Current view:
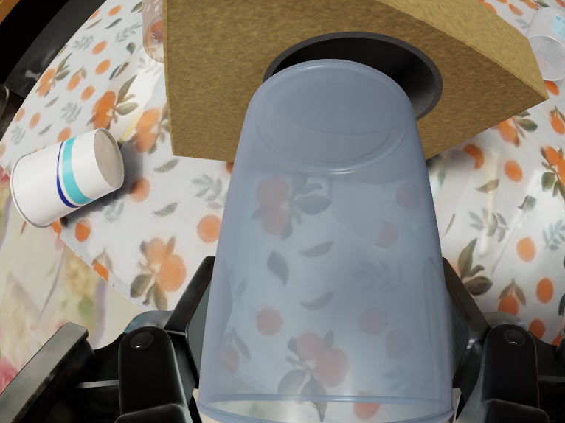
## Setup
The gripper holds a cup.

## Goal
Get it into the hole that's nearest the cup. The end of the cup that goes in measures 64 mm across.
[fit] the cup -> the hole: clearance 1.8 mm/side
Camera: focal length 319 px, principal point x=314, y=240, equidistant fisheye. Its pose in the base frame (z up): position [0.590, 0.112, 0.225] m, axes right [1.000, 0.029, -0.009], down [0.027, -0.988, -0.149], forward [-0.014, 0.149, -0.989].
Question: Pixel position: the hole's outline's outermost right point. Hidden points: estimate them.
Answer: x=433, y=98
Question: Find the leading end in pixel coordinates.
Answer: x=330, y=123
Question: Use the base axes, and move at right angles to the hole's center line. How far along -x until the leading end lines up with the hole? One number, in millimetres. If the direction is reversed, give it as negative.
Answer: -9.0
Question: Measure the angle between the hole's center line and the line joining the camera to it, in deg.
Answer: 55°
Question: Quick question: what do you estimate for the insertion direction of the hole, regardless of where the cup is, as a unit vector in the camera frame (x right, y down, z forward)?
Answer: [0.03, -0.99, 0.15]
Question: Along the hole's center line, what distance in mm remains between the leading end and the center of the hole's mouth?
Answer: 15.9 mm
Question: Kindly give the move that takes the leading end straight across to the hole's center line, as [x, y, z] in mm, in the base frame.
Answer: [9.0, 0.0, -2.4]
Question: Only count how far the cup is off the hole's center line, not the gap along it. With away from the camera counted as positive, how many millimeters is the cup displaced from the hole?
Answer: -3.1 mm
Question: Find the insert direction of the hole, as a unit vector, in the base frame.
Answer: [0.00, 1.00, 0.00]
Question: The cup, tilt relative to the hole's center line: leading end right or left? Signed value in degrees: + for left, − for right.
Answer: 1
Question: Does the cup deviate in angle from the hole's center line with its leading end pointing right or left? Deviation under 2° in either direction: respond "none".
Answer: none
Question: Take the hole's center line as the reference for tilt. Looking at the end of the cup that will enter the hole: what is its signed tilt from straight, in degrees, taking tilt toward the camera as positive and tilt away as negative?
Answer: -15°
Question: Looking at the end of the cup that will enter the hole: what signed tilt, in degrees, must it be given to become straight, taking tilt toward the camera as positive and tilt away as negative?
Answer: 15°
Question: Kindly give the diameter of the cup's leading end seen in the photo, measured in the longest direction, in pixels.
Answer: 164 px
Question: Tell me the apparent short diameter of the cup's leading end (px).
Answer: 114 px
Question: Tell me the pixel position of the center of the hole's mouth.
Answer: x=352, y=94
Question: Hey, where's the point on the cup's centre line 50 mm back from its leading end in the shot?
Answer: x=329, y=246
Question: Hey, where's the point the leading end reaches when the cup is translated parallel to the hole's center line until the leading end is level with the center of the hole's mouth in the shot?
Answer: x=330, y=90
